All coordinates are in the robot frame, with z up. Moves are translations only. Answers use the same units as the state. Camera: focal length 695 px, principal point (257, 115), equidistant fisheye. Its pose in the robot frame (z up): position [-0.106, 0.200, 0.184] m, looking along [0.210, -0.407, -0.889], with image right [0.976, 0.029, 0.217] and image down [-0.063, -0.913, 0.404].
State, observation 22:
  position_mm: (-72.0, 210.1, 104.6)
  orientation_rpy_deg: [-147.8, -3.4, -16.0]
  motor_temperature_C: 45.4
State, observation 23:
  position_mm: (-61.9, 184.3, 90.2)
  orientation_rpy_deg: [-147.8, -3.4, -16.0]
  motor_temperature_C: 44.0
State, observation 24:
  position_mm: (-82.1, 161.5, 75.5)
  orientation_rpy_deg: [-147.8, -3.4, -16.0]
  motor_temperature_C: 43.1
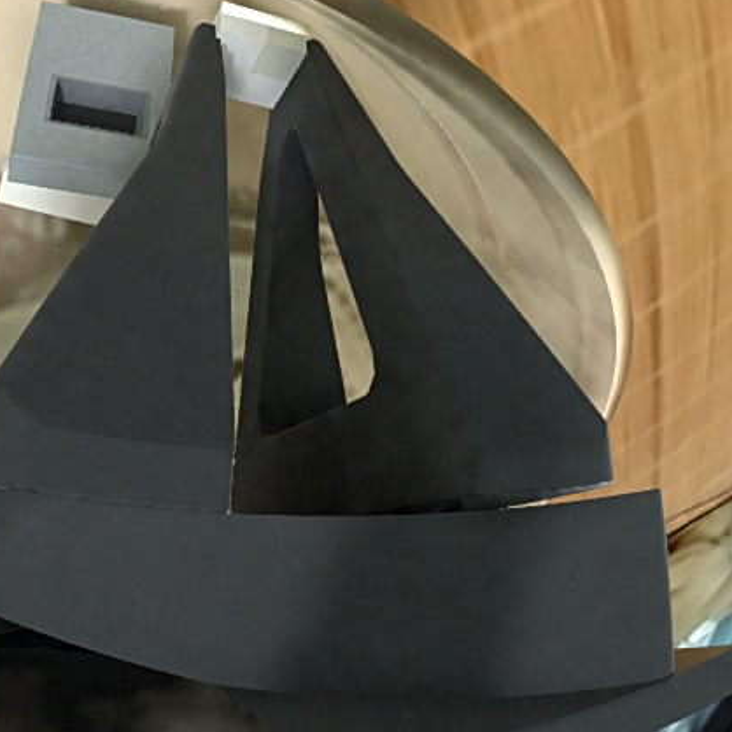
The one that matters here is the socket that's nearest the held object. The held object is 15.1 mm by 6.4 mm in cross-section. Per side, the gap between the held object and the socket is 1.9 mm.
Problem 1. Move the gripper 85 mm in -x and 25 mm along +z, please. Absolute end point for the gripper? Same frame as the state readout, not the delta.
(-167.1, 161.5, 100.5)
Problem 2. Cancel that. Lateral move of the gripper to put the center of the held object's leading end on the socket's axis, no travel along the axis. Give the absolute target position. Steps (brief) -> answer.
Now at (-82.1, 161.5, 75.5)
Move by (-18.8, 9.2, -5.9)
x: -82.1 - 18.8 = -100.9
y: 161.5 + 9.2 = 170.7
z: 75.5 - 5.9 = 69.6
So: (-100.9, 170.7, 69.6)
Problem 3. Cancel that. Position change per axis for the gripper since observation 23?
(-20.2, -22.8, -14.7)
